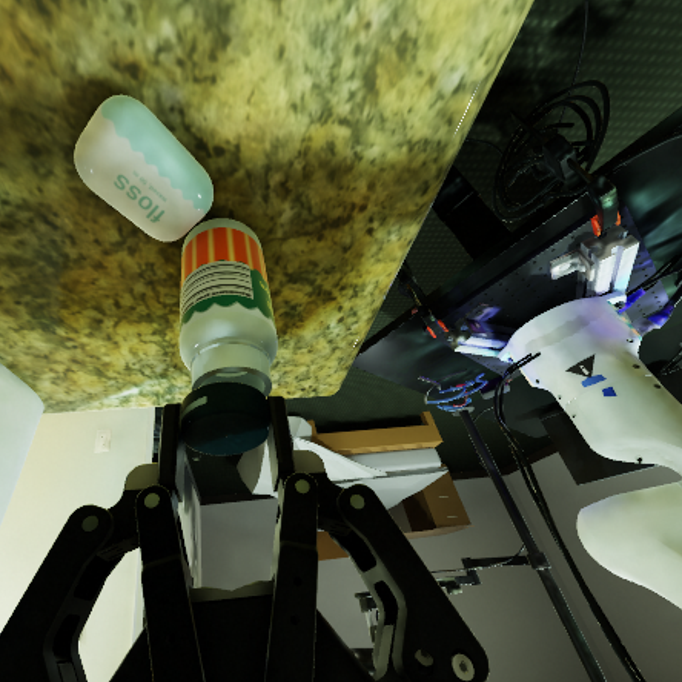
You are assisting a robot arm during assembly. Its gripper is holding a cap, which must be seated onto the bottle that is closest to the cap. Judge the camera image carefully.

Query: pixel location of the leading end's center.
(225, 408)
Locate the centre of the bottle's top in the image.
(232, 390)
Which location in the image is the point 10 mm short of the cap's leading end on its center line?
(225, 427)
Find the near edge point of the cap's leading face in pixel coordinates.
(222, 381)
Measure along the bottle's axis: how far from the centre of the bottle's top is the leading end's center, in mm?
8.4 mm
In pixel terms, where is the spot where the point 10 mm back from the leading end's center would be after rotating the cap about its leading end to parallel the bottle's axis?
(226, 428)
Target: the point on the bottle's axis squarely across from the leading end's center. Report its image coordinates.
(233, 405)
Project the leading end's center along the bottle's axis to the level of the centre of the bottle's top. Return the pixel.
(224, 393)
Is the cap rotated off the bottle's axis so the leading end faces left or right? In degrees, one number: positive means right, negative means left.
1
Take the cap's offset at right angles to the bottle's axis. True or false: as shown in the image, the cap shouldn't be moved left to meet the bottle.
True
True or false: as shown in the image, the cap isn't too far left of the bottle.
False
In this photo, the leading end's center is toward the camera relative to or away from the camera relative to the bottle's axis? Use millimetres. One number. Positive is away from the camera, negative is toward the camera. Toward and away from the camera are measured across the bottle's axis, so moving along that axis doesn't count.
2.2
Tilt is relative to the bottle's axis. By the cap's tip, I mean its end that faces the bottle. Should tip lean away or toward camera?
toward
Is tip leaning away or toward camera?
away
